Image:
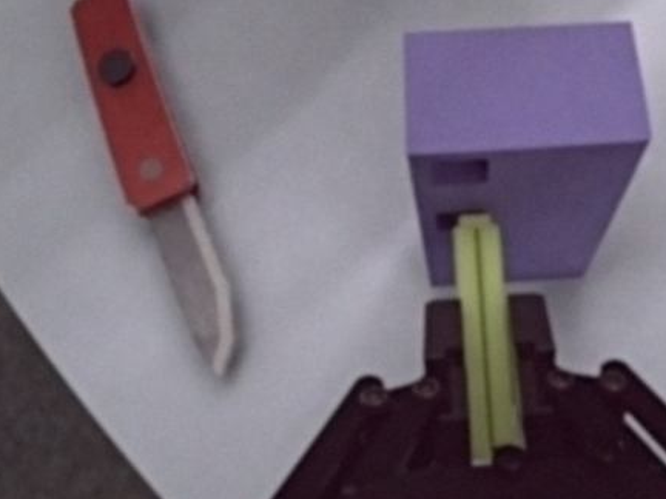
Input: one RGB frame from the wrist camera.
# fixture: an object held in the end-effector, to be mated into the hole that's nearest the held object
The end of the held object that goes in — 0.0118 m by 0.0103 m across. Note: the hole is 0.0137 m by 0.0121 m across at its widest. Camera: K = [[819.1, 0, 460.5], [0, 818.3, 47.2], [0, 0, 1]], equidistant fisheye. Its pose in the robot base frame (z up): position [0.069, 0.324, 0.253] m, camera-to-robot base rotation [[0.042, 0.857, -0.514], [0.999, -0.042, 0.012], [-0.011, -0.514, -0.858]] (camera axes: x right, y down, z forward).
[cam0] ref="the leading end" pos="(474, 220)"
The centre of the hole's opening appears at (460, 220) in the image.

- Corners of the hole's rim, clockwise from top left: (434, 212), (486, 209), (485, 228), (436, 230)
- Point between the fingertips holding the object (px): (483, 310)
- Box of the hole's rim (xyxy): [434, 209, 486, 230]
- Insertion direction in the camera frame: [-0.05, -0.86, 0.51]
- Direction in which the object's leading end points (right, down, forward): [-0.06, -0.87, 0.50]
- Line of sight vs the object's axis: 72°
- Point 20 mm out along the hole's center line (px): (465, 300)
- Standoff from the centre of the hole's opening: 2.3 mm
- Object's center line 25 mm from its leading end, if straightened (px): (481, 324)

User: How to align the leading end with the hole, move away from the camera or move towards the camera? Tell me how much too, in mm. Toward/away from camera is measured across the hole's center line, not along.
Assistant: 6.7 mm away

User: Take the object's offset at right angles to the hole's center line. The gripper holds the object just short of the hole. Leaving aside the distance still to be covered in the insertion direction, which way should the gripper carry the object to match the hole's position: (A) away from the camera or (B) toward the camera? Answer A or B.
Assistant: A

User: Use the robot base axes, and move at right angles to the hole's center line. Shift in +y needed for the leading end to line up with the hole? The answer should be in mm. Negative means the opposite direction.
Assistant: -3.1

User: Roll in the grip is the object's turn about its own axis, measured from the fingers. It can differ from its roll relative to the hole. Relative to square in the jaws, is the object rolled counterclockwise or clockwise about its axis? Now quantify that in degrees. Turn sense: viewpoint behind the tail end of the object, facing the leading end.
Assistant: 0°

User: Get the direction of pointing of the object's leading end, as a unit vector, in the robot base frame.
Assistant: [-1.00, -0.02, 0.02]

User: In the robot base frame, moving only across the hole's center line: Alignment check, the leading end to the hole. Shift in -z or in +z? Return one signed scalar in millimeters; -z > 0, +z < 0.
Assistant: 6.8

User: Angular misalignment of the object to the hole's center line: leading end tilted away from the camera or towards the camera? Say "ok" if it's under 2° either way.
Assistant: ok

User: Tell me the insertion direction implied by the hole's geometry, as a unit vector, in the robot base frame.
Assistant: [-1.00, -0.01, 0.00]

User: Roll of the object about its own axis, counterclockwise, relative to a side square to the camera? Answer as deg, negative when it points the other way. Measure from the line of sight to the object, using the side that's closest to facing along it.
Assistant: -1

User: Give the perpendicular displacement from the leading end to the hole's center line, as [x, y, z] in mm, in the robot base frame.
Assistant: [0.0, -3.1, -6.8]
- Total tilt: 1°
